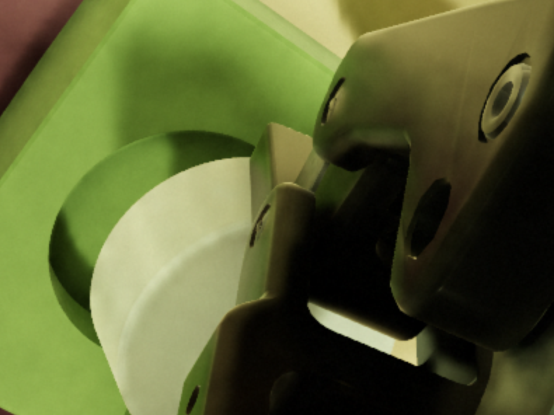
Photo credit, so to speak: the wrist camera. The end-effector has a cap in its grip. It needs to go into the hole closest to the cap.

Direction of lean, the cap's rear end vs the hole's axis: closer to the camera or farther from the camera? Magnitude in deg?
farther, 5°

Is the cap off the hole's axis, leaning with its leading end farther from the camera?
no

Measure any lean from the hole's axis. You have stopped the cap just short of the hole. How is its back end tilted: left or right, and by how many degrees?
Right, 5°

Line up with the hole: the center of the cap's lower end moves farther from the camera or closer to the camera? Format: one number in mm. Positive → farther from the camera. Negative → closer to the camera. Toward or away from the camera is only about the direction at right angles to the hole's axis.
6.2

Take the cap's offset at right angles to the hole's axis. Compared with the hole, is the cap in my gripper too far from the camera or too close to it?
It's too close to the camera.

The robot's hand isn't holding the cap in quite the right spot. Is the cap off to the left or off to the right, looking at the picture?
It's off to the right.

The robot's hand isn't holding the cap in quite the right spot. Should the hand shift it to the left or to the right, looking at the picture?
It should shift it to the left.
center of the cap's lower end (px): (224, 279)
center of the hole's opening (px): (181, 252)
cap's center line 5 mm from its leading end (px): (234, 296)
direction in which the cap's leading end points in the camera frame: [-0.25, -0.44, 0.86]
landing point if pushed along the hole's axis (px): (197, 214)
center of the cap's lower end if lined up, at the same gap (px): (205, 321)
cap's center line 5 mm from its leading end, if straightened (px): (231, 295)
